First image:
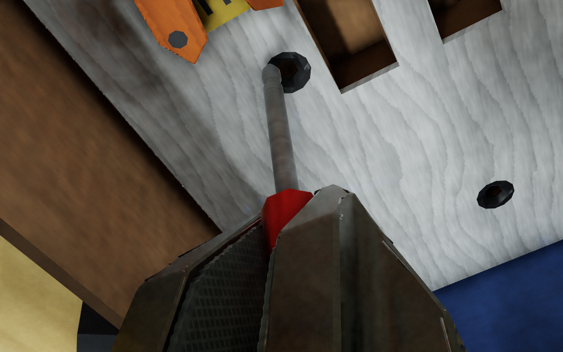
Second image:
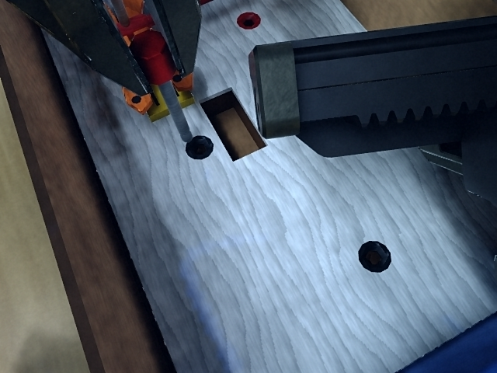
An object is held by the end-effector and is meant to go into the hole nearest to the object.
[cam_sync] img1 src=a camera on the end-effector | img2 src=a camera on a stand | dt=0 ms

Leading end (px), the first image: (269, 66)
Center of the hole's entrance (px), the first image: (287, 73)
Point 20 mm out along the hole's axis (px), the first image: (301, 126)
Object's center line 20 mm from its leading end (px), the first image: (278, 127)
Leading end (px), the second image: (188, 140)
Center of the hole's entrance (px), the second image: (199, 147)
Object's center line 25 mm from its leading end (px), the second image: (172, 102)
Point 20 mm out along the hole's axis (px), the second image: (190, 114)
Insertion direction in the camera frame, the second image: [0.03, 0.43, 0.90]
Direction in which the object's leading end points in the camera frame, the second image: [0.06, 0.36, 0.93]
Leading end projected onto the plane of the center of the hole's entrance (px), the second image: (188, 142)
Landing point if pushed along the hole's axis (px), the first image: (269, 64)

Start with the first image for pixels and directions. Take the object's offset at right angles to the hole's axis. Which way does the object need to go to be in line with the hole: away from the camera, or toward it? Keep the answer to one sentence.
It needs to go away from the camera.

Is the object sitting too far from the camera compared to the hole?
No

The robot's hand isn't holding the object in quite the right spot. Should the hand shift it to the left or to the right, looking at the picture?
It should shift it to the right.

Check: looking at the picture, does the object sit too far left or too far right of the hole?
Too far left

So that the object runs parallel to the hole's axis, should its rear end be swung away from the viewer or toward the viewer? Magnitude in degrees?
4° toward

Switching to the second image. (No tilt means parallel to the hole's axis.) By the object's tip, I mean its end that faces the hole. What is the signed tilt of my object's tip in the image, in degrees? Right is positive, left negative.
3°

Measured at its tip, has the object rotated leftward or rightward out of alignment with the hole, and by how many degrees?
Rightward, 3°

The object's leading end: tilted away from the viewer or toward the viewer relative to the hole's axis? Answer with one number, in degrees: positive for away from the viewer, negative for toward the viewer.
4

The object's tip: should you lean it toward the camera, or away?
toward
